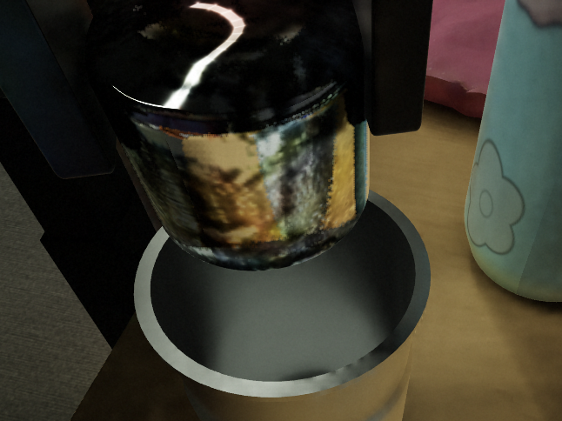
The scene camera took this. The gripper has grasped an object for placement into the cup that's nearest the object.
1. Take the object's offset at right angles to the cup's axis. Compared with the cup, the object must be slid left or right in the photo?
Right
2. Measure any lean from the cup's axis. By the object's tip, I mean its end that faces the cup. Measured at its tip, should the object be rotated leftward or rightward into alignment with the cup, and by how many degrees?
Leftward, 2°
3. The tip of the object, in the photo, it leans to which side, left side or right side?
right
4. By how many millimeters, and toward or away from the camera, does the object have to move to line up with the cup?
5 mm toward the camera.
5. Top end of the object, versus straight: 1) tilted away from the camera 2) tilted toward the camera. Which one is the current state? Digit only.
2
